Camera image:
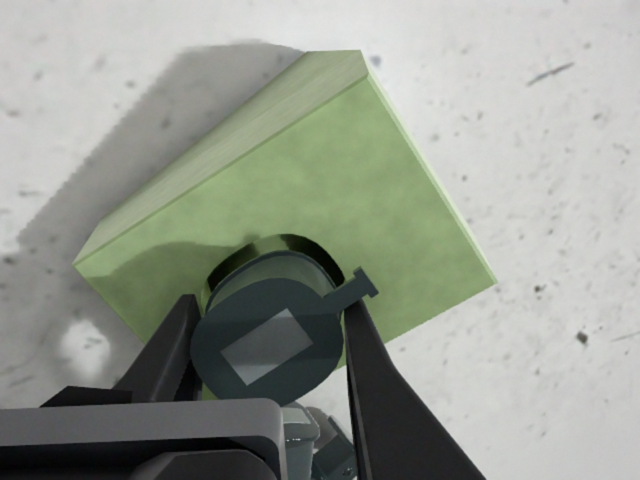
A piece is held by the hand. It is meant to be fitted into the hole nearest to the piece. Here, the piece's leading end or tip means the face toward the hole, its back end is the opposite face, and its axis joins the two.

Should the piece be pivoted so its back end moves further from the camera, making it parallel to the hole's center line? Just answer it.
Yes
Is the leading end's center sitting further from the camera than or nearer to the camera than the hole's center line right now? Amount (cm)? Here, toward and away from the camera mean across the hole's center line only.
0.01 cm further
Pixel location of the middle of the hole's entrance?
[274, 297]
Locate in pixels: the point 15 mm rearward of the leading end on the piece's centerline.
[268, 337]
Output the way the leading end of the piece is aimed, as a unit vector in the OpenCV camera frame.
[0.01, -0.28, 0.96]
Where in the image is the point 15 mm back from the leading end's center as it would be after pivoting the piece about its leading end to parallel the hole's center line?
[270, 346]
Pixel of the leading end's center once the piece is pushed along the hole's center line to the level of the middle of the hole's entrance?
[274, 298]
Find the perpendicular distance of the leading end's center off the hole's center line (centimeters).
0.02
